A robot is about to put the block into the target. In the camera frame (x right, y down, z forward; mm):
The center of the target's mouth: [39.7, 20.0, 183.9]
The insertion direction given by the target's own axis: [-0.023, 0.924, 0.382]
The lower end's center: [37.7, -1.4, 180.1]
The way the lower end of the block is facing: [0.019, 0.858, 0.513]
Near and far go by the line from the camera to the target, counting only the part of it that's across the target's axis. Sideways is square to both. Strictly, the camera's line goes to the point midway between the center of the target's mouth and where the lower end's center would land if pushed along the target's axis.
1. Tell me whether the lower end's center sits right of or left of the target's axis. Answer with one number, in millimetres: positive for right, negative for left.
-3.5

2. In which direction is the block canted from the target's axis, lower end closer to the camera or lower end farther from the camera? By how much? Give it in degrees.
9 degrees farther

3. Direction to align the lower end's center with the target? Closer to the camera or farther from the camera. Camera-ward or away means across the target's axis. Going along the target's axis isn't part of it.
closer

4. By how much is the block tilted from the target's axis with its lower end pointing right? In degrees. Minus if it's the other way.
0
